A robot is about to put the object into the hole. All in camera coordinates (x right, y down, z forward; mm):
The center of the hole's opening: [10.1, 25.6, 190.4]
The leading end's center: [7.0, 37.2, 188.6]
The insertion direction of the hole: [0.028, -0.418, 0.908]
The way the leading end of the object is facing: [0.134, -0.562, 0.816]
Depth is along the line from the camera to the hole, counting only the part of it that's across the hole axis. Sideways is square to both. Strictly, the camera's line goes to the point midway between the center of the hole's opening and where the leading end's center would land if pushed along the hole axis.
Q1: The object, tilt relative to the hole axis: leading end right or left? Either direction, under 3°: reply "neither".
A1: right
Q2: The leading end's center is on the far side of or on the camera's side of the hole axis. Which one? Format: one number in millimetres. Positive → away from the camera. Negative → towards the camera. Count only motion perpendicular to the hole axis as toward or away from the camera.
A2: 10
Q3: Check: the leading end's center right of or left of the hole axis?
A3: left
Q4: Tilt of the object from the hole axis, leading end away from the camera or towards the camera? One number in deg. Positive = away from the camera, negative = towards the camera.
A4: -10
